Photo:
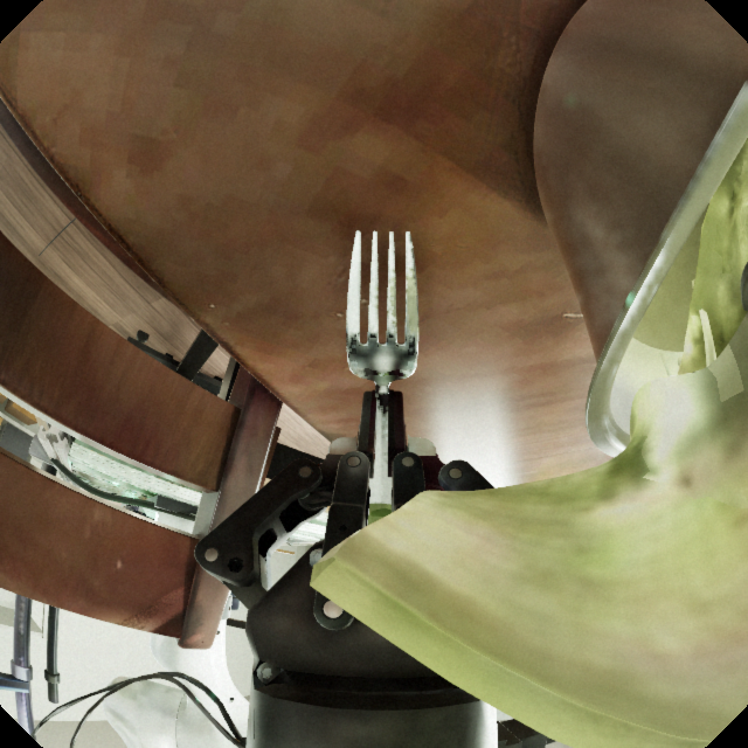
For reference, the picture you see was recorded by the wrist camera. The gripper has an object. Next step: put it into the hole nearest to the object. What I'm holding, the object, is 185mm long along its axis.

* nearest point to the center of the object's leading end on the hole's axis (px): [385, 505]
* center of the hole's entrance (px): [384, 512]
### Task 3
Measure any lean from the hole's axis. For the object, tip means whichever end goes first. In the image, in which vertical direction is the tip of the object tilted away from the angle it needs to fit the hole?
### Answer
Down
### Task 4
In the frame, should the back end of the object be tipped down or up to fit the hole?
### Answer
down
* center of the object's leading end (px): [380, 502]
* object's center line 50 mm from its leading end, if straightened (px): [382, 485]
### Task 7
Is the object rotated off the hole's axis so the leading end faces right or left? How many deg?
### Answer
right, 1 degree
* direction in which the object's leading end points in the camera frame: [0.01, 0.74, 0.68]
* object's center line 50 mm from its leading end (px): [380, 466]
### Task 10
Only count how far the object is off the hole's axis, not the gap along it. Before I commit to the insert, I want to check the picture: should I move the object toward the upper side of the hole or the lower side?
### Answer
Move it toward the lower side in the picture.
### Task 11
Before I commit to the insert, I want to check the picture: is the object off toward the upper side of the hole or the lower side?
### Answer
It's off toward the upper side in the picture.
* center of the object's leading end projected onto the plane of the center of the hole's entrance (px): [379, 509]
